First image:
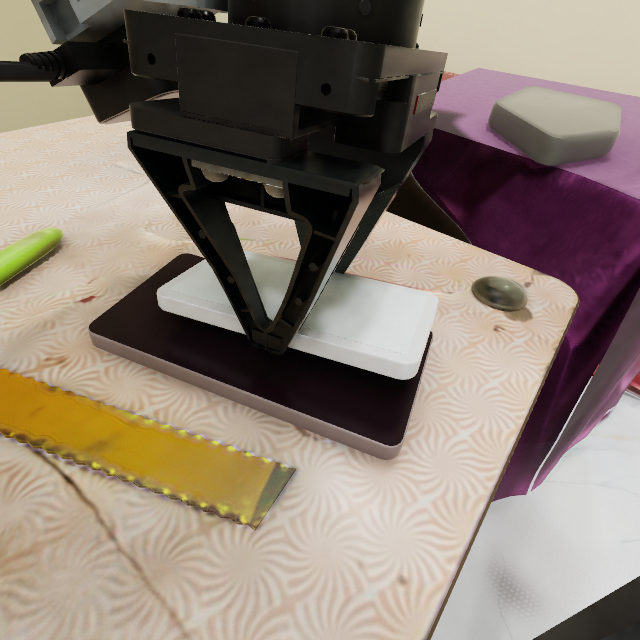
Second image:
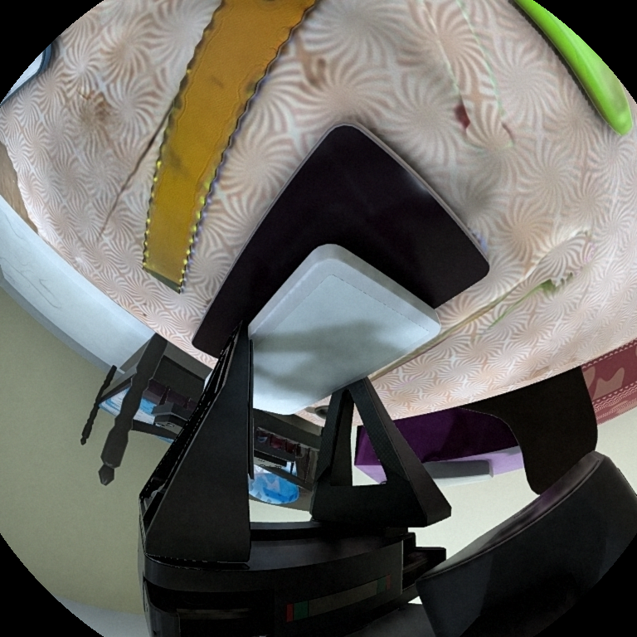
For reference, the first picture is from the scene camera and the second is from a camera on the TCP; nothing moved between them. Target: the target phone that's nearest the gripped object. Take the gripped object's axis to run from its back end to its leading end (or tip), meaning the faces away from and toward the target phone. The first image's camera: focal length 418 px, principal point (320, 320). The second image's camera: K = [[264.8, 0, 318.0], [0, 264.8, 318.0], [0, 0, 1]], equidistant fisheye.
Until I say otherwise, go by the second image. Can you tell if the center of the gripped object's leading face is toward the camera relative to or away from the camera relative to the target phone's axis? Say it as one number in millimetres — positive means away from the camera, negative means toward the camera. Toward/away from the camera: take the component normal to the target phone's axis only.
14.4

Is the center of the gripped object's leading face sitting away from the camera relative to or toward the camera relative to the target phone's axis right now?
Away

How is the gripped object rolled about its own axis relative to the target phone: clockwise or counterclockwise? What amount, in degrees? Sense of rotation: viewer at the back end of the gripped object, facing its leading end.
1° clockwise

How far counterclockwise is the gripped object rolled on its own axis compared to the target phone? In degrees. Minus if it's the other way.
-1

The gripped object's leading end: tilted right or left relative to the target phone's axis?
Left

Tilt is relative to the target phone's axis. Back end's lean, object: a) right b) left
a
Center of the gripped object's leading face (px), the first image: (300, 308)
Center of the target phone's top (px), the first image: (267, 328)
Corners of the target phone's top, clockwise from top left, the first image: (79, 329), (182, 249), (437, 327), (401, 454)
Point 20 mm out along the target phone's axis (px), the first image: (267, 293)
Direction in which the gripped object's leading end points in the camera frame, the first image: [-0.06, 0.84, 0.54]
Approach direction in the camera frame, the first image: [-0.08, 0.75, 0.66]
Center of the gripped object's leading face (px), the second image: (299, 356)
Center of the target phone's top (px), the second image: (302, 317)
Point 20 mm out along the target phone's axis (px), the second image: (294, 358)
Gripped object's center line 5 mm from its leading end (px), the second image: (299, 366)
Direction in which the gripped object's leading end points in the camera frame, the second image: [-0.03, -0.78, 0.63]
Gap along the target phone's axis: 10.1 mm
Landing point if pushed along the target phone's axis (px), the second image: (302, 338)
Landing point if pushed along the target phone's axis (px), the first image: (299, 325)
